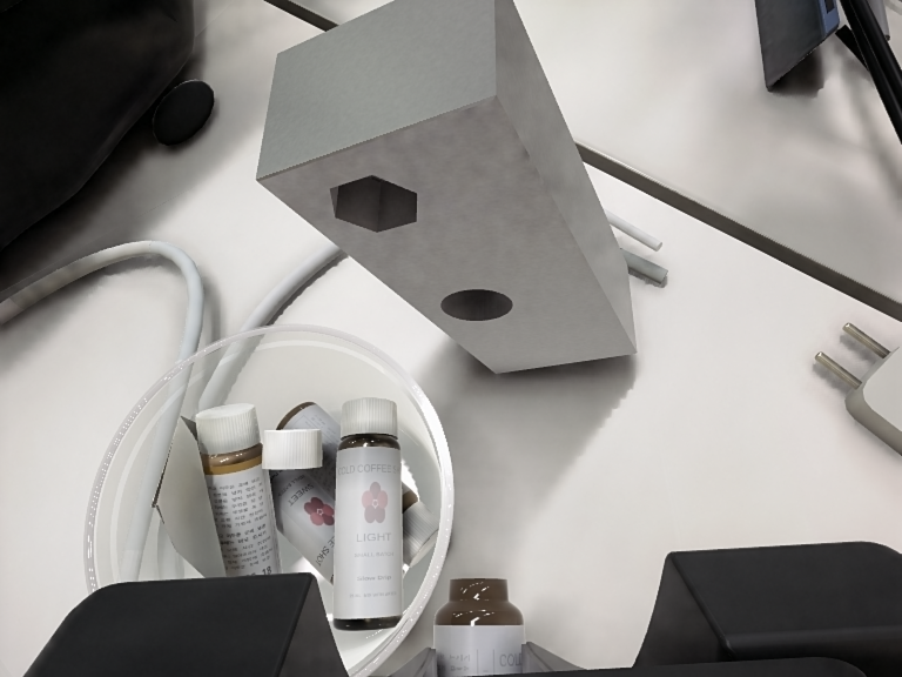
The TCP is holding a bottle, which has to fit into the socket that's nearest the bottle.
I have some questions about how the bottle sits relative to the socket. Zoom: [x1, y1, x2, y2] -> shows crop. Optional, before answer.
[240, 117, 800, 677]
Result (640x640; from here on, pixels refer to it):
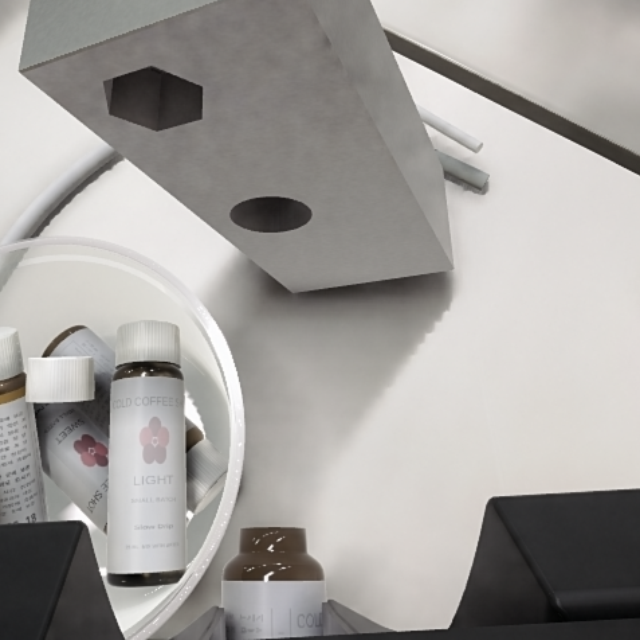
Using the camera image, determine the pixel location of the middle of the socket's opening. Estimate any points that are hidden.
[270, 215]
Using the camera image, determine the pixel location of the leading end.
[272, 528]
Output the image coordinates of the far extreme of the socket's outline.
[270, 232]
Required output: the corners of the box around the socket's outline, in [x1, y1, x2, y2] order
[229, 196, 312, 232]
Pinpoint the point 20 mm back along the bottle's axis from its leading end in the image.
[274, 625]
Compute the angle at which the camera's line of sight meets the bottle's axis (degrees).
87°
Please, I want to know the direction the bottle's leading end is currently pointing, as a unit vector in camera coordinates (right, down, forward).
[0.00, -0.91, 0.42]
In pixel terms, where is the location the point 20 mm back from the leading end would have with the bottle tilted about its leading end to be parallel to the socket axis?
[272, 624]
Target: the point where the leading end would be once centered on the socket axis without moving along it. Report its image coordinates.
[271, 529]
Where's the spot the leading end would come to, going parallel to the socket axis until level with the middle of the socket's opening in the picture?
[271, 200]
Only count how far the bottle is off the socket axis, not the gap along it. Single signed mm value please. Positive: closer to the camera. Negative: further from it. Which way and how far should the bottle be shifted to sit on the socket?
-10.0
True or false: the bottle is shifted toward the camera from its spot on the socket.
True
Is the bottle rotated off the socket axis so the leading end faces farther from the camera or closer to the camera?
farther
